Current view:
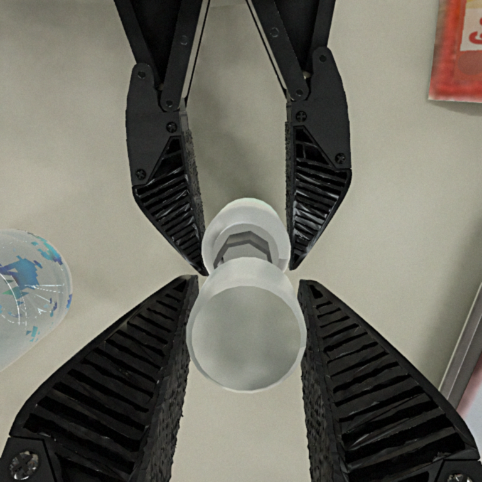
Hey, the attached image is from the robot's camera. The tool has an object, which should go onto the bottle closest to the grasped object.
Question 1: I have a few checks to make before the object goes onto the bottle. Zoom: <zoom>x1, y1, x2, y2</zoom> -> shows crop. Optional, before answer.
<zoom>150, 190, 340, 380</zoom>
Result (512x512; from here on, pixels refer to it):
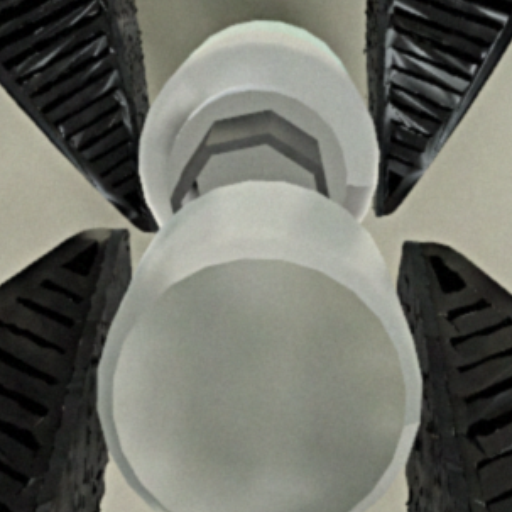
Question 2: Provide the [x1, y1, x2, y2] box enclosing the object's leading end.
[132, 180, 393, 434]
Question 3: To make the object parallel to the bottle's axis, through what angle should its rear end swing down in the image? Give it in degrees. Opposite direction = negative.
0
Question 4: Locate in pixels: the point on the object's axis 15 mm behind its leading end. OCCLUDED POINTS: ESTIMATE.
(260, 356)
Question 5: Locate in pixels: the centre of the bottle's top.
(252, 214)
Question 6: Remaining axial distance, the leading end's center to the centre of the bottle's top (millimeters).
Can't tell exactly from nearly end-on: roughly 27 to 44 mm. A look from the side would help.
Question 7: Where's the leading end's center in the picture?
(262, 309)
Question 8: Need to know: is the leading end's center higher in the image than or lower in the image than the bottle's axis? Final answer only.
Lower
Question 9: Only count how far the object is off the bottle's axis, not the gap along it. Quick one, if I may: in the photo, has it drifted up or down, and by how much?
Down, 3 mm
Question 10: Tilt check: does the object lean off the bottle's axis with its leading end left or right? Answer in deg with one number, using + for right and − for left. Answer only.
0
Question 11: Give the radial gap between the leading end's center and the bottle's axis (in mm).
3
